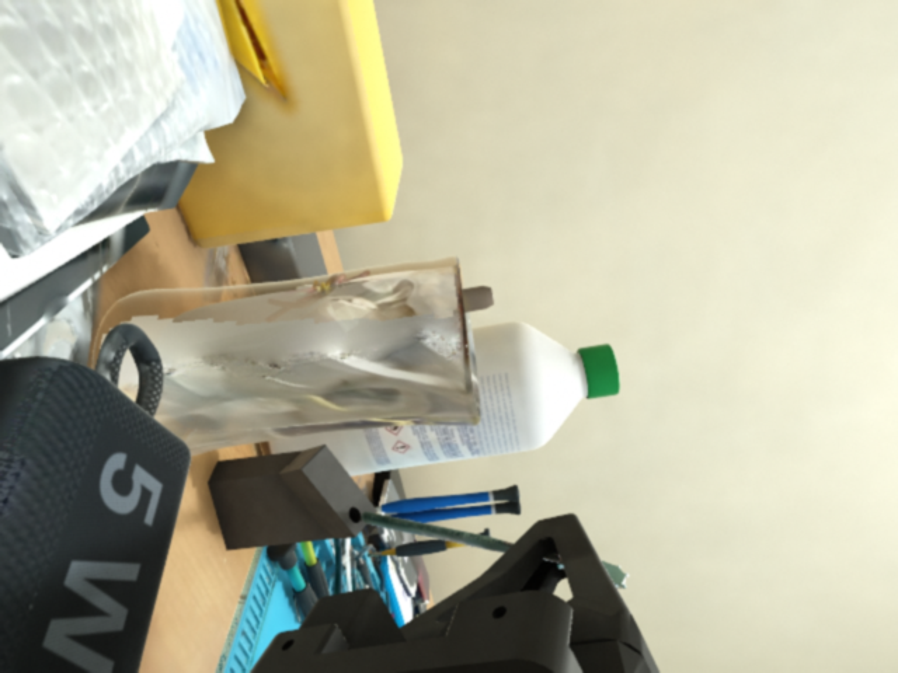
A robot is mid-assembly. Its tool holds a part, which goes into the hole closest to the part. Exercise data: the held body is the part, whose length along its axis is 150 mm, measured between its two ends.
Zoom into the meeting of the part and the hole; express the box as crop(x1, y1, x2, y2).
crop(280, 450, 430, 600)
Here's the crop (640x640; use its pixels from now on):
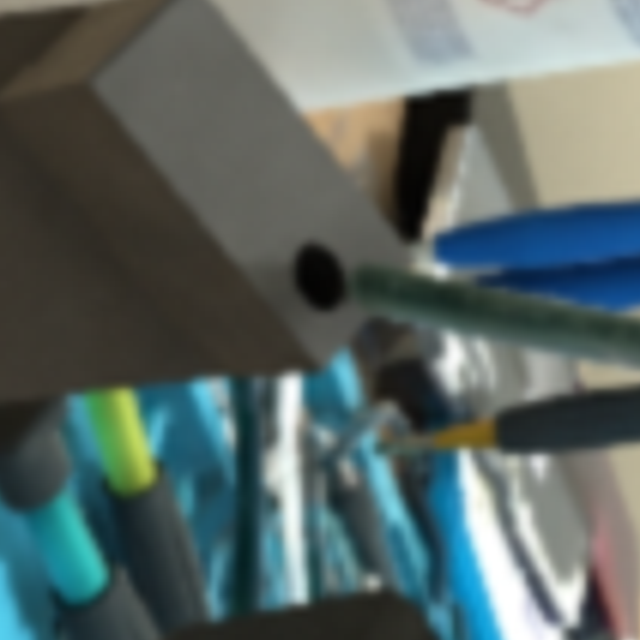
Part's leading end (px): x=359, y=286
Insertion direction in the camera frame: [-0.65, 0.28, 0.71]
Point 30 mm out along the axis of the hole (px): x=472, y=261
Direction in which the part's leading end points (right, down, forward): [-0.62, 0.13, 0.78]
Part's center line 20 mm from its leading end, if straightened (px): x=460, y=276
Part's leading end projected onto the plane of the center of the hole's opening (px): x=352, y=286
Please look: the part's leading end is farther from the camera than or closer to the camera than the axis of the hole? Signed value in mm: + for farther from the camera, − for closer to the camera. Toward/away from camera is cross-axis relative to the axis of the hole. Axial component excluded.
+4.3
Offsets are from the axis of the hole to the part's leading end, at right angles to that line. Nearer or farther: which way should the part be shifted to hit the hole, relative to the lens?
Nearer
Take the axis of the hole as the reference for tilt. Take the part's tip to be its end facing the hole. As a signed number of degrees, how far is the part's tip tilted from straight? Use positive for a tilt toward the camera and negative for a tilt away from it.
-3°
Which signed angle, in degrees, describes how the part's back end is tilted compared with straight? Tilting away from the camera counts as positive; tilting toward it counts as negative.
-3°
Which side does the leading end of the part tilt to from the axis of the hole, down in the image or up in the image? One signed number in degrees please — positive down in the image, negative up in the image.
-9
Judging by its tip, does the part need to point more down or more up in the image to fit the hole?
down
